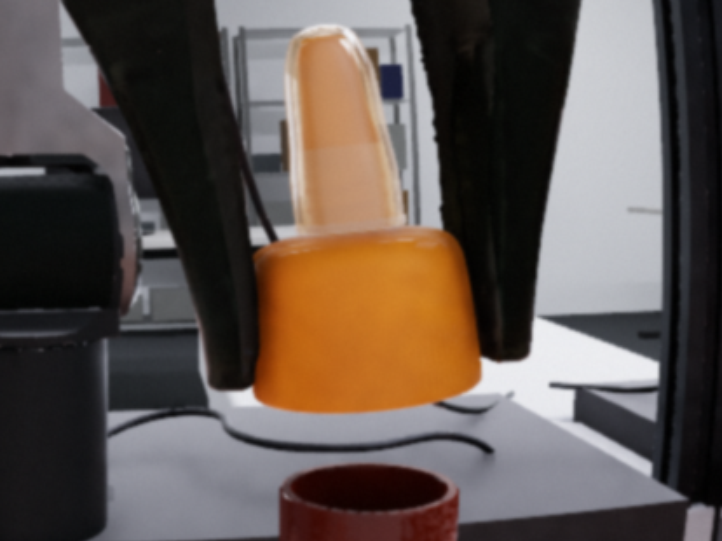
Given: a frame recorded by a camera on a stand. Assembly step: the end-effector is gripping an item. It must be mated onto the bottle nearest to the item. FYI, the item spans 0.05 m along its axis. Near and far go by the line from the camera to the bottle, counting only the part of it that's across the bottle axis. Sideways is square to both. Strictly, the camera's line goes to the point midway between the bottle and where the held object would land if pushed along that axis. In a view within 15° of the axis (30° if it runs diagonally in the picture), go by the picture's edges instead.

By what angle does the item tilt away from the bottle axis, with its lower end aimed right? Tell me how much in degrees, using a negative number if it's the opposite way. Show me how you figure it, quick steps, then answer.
Lower end at x=367, y=387
30 mm back along its center line: x=347, y=168
If it were straight, that would be at x=365, y=167
The difference has a component of 18.1 px left
At about 7.27 px/mm, that's 18.1 / 7.27 = 2.5 mm
Its back end leans asin(2.5 / 30) = 5° that way, so its lower end points right
=> +5
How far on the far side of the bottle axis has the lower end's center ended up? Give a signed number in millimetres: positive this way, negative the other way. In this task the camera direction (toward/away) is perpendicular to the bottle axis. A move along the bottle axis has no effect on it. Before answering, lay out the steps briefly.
Lower end at x=367, y=387, bottle at x=369, y=486
Gap along the axis ≈ 12.6 mm
Pushed straight on, it lands at x=365, y=475
Its miss has a component of 11.0 px away from the camera
Scale that way ≈ 2.08 px/mm
Offset = 11.0 / 2.08 = 5.3 mm
=> +5.3
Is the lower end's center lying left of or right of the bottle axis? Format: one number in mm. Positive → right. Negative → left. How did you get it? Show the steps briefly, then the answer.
Lower end at x=367, y=387, bottle at x=369, y=486
Gap along the axis ≈ 12.6 mm
Pushed straight on, it lands at x=365, y=475
Its miss has a component of 4.3 px left
Scale that way ≈ 7.12 px/mm
Offset = 4.3 / 7.12 = 0.6 mm
=> -0.6
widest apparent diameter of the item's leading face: 230 px
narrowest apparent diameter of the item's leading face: 47 px
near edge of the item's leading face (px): x=367, y=413
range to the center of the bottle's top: 14.3 cm
